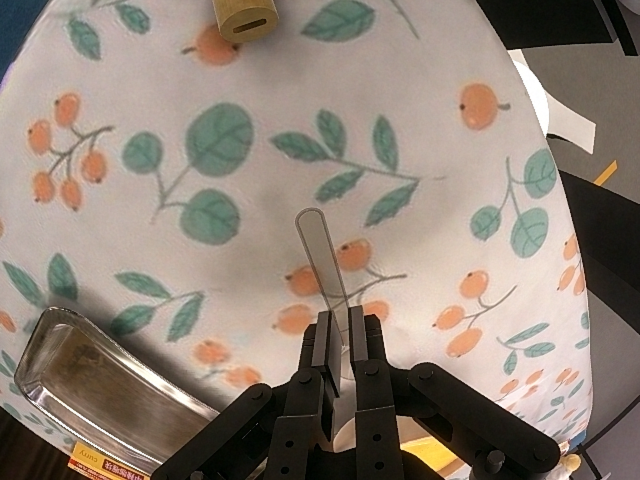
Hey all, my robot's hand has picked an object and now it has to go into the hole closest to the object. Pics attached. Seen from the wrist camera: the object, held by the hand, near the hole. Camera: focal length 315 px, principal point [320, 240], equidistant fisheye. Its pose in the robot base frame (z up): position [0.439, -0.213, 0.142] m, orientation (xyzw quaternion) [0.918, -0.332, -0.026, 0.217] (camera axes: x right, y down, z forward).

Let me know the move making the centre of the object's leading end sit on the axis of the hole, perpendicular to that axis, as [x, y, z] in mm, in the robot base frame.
[0.5, 2.3, 6.2]

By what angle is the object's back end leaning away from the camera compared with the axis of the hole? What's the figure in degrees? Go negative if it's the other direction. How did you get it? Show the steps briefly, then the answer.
If it were straight, the object would be seen about 88° from end-on
It's seen about 121° from end-on
Its back end leans 121 - 88 = 33° farther from the camera, so its leading end points closer to the camera
Final answer: 33

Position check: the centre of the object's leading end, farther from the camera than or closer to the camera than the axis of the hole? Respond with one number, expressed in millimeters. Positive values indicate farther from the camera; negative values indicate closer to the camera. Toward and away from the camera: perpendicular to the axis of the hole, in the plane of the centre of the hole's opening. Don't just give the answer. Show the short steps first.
Leading end at [306, 208], hole at [249, 26]
Gap along the axis ≈ 72.2 mm
Pushed straight in, it lands at [254, 34]
Its miss has a component of 9.3 px farther from the camera
Scale that way ≈ 1.41 px/mm
Offset = 9.3 / 1.41 = 6.6 mm
Final answer: 6.6

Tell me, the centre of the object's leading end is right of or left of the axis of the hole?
right

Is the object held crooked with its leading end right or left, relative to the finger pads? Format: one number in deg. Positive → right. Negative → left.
0

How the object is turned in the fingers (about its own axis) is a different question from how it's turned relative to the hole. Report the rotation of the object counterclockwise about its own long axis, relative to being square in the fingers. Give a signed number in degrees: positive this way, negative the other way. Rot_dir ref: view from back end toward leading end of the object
-15

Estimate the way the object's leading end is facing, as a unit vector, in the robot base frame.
[0.38, 0.90, 0.22]

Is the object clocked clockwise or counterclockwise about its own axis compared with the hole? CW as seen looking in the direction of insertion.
clockwise

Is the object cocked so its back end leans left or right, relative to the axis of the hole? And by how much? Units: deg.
1 deg right

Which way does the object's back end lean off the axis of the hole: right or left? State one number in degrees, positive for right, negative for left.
1
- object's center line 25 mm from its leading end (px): [323, 260]
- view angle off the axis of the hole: 54 deg
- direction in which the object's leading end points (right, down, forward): [-0.24, -0.75, -0.61]
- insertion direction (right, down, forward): [-0.29, -0.95, -0.08]
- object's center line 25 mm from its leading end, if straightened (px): [326, 277]
